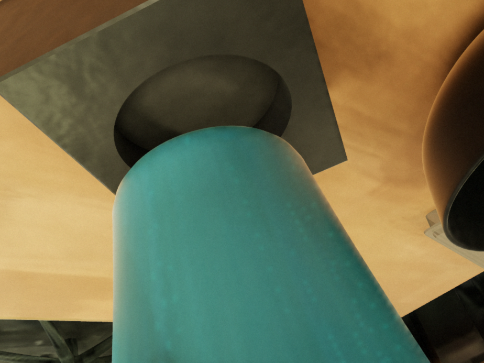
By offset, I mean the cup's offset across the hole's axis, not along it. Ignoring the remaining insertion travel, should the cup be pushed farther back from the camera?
Yes.
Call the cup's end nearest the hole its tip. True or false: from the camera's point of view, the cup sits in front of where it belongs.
True
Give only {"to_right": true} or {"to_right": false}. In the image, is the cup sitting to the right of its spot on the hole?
{"to_right": false}
